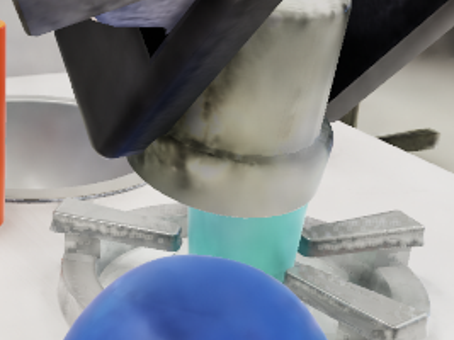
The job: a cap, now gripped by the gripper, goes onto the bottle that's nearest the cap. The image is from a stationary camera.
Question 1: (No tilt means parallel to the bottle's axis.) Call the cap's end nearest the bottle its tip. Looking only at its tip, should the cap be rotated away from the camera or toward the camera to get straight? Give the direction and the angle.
Toward the camera, 11°
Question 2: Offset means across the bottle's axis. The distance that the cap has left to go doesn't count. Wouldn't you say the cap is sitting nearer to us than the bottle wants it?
Yes
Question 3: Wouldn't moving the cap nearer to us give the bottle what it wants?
No
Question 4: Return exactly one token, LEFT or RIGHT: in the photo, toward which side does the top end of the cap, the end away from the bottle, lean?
RIGHT
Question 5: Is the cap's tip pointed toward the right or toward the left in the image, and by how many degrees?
Toward the left, 8°
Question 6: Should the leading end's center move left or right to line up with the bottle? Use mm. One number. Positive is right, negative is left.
-1
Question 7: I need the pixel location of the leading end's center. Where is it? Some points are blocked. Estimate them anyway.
(219, 161)
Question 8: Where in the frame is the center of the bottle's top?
(197, 277)
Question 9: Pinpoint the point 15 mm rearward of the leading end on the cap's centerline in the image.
(247, 56)
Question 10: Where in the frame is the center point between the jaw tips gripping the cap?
(192, 74)
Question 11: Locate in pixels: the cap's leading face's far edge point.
(226, 115)
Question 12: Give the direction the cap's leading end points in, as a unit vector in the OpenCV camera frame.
[-0.11, 0.82, 0.56]
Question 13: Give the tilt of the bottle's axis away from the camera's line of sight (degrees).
63°
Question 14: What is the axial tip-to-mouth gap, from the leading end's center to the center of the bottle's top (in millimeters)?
18 mm
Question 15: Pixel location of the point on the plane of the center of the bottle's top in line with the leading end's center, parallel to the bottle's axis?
(207, 281)
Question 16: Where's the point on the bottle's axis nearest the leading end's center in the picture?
(209, 157)
